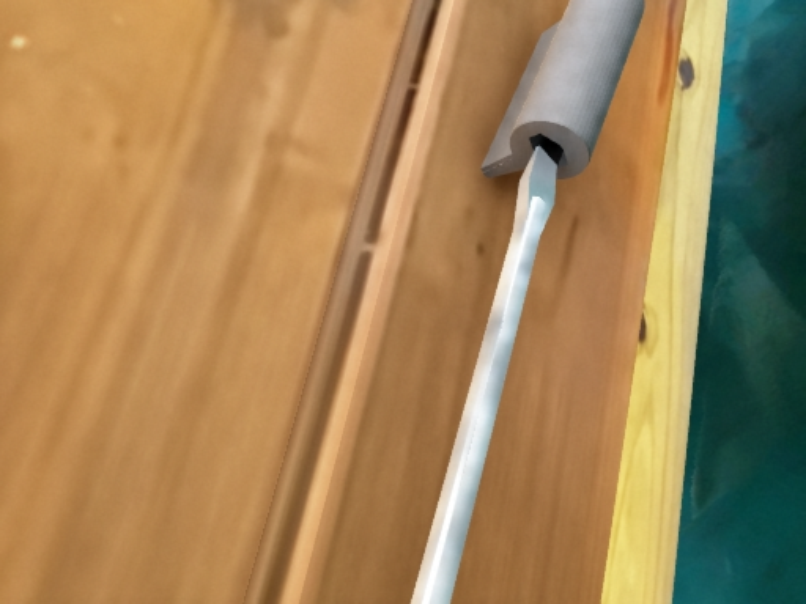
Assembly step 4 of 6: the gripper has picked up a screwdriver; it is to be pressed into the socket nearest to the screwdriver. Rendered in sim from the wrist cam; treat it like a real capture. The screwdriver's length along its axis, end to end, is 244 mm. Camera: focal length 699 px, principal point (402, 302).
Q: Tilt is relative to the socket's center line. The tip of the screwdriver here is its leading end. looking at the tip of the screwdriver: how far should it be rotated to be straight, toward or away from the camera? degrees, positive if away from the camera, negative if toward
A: -6°

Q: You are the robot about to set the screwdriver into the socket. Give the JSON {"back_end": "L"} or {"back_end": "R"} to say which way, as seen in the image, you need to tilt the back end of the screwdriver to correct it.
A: {"back_end": "L"}

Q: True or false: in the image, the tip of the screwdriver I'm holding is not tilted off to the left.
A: False

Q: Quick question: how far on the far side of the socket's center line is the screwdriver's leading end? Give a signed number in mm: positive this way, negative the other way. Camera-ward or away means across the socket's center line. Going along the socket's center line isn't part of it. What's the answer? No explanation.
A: -0.7

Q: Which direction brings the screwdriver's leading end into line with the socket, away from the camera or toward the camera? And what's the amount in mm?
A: Away, 0.7 mm
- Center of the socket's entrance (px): (548, 151)
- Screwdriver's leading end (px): (546, 156)
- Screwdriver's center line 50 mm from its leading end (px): (501, 328)
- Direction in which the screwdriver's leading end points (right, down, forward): [0.29, -0.80, 0.53]
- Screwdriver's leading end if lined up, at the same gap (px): (546, 157)
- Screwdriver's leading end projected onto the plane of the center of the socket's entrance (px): (549, 149)
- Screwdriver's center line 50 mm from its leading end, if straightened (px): (475, 332)
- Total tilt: 8 degrees
